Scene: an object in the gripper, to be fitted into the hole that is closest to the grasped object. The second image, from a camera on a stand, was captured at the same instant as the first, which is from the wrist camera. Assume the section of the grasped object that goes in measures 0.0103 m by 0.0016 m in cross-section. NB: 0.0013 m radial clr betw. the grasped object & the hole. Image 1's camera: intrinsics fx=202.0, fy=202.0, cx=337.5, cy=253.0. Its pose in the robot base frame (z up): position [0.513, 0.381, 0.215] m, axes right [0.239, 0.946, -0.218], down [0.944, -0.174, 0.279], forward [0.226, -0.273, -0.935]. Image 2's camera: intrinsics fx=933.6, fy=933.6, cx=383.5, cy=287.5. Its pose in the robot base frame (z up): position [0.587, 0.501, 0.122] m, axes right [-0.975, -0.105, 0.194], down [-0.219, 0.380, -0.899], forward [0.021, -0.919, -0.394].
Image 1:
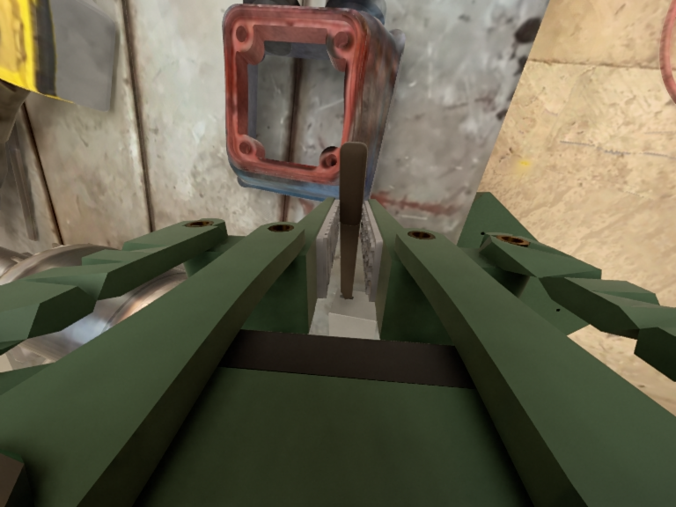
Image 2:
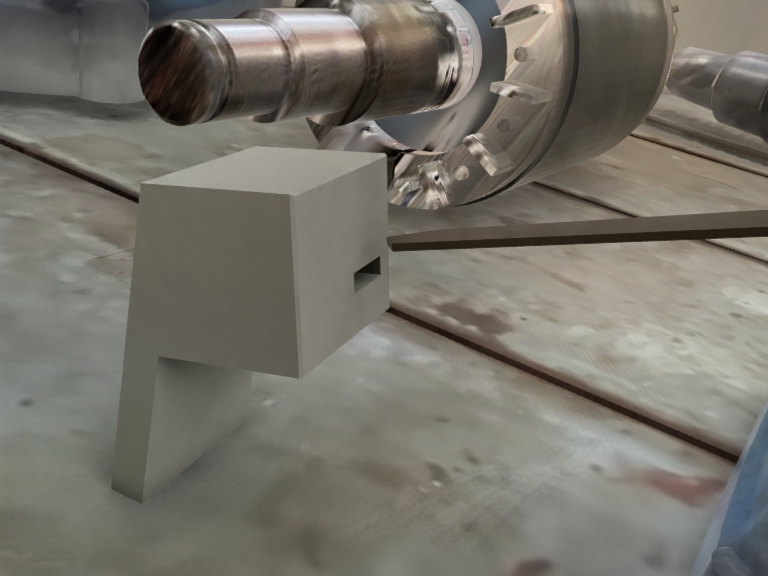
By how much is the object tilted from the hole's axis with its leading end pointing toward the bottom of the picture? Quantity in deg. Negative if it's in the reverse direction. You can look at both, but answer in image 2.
7
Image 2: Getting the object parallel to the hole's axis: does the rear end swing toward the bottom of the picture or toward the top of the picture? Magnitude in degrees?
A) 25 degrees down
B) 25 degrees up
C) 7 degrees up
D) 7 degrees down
D
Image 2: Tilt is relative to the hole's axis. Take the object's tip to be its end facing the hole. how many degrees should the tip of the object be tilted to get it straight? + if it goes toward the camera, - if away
+5°
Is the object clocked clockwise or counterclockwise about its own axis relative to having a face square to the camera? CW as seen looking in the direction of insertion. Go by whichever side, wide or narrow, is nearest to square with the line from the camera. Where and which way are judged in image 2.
counterclockwise
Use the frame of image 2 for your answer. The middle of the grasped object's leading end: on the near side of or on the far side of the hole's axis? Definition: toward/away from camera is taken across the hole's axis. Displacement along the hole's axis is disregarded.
near side
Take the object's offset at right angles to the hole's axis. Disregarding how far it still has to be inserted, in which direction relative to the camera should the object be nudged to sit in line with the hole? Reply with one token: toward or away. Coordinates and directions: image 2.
away
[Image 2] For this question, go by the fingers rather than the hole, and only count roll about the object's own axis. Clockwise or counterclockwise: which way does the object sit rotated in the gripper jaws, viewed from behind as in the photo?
Clockwise
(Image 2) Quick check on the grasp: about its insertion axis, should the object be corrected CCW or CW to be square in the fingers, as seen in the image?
CCW
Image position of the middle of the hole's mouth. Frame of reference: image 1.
x=346, y=297
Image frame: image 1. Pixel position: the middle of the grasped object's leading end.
x=345, y=299
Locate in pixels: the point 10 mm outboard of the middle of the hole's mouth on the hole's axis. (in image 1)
x=346, y=288
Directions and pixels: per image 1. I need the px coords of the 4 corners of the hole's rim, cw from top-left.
x=340, y=294, x=353, y=296, x=353, y=299, x=339, y=297
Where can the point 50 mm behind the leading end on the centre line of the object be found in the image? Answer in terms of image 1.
x=348, y=255
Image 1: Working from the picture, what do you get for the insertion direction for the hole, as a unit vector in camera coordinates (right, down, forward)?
[0.00, 0.86, 0.51]
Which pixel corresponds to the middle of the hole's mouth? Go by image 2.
x=367, y=274
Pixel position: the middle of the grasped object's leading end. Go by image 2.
x=384, y=241
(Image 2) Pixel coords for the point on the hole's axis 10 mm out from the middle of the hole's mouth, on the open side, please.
x=414, y=279
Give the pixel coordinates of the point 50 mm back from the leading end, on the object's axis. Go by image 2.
x=649, y=228
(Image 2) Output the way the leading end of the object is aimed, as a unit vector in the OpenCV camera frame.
[-0.89, 0.02, 0.45]
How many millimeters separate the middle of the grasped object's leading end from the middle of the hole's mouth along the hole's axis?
4.2 mm
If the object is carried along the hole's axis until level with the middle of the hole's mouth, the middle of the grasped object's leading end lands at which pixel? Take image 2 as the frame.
x=364, y=240
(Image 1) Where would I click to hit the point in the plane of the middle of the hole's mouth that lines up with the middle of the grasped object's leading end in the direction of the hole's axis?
x=345, y=302
